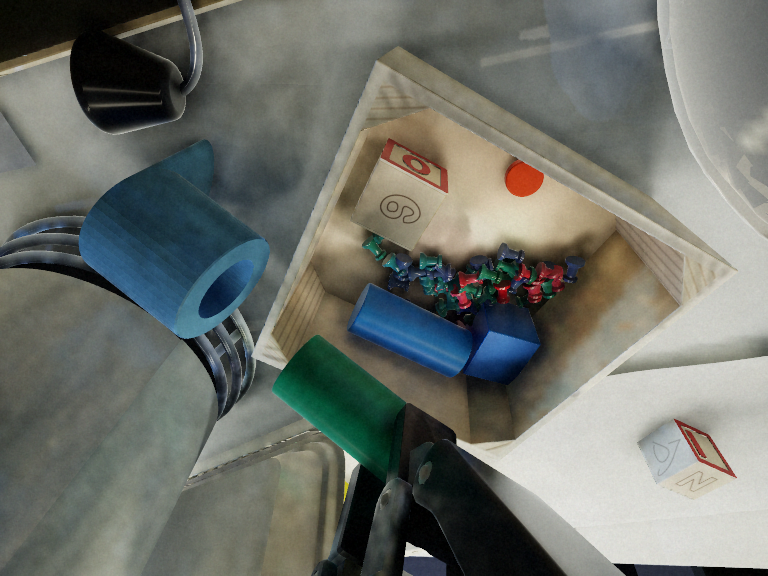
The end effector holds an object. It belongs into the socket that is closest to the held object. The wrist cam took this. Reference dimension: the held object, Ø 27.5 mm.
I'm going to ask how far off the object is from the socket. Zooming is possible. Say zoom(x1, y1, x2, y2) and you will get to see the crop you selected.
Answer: zoom(100, 170, 450, 520)
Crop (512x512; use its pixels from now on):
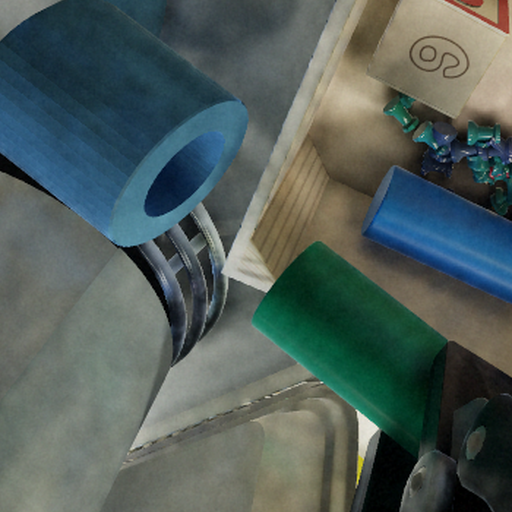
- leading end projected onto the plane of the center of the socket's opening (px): (166, 188)
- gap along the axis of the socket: 40.9 mm
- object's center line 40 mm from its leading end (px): (406, 376)
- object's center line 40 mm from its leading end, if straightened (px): (407, 375)
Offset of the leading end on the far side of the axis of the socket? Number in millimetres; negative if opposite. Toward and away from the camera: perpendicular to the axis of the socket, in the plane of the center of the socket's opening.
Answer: -3.9
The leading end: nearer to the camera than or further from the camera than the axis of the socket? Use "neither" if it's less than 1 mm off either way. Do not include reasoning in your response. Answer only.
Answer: nearer
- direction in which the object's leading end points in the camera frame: [-0.80, -0.60, 0.09]
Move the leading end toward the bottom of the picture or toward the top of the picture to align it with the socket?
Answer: up
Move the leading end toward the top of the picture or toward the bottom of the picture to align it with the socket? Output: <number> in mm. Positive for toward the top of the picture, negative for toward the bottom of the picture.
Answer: +6.1
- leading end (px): (286, 281)
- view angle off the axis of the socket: 69.0°
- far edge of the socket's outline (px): (200, 186)
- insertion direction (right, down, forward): [-0.80, -0.60, 0.07]
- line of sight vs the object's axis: 81.3°
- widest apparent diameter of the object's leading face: 109 px
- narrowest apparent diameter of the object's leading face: 16 px
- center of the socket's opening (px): (186, 174)
